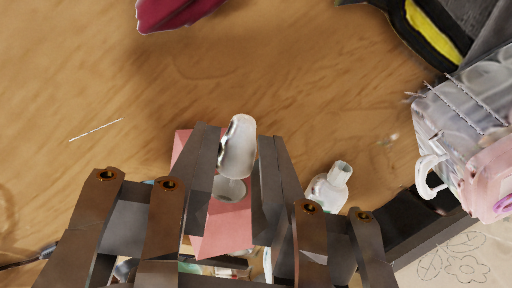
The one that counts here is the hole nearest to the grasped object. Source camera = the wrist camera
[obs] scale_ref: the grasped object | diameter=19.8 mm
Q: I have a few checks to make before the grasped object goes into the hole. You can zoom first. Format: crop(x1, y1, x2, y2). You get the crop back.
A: crop(160, 80, 300, 220)
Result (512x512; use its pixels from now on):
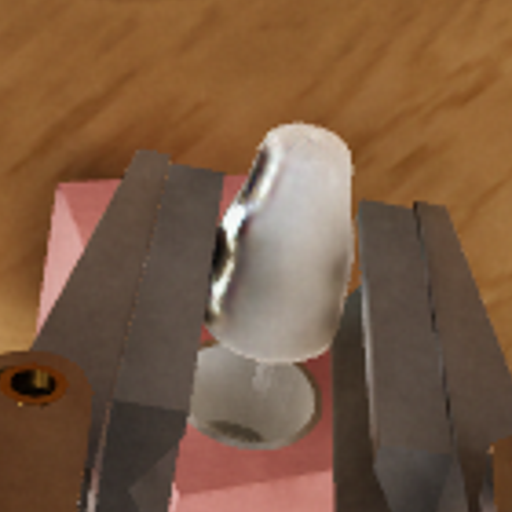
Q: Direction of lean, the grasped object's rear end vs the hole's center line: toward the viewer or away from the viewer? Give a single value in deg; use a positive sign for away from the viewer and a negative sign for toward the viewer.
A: +6
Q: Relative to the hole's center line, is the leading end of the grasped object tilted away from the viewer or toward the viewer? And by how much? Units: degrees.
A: toward, 6°
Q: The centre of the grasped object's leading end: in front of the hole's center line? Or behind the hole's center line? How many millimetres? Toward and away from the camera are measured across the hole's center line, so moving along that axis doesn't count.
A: in front, 3 mm
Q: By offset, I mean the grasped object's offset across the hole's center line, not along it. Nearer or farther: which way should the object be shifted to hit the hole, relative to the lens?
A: Farther
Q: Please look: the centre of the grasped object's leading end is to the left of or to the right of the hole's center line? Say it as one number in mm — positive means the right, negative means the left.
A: 0
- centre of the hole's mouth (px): [247, 391]
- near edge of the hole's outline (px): [232, 440]
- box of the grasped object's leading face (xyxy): [198, 285, 333, 369]
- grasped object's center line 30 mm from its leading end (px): [314, 141]
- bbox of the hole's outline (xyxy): [179, 343, 314, 442]
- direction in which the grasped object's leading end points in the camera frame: [-0.24, 0.83, 0.50]
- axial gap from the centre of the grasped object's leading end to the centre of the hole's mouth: 17 mm
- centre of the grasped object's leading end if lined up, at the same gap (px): [271, 311]
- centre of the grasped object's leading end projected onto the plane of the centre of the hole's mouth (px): [242, 406]
